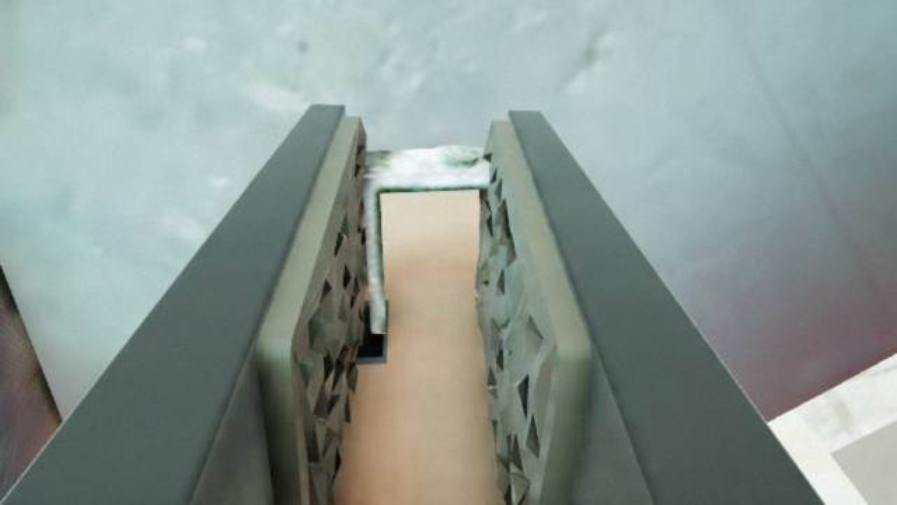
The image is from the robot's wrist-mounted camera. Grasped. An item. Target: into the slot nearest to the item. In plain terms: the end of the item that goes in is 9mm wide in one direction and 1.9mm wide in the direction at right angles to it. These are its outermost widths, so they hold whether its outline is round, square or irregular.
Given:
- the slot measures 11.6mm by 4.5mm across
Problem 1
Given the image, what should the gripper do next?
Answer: Roll the item 3° clockwise, as seen from its back end. Move the item 2 mm left. Then slide it straight in.
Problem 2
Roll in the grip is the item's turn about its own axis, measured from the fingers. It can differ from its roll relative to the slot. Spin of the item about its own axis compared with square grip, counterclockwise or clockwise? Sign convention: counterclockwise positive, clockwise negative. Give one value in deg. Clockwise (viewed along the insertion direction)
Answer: 5
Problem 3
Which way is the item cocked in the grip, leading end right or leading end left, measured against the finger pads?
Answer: right
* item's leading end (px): (378, 320)
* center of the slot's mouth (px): (366, 330)
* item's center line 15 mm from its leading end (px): (373, 218)
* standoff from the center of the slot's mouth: 1 mm
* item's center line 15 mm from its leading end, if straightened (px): (373, 219)
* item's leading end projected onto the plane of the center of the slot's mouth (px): (378, 328)
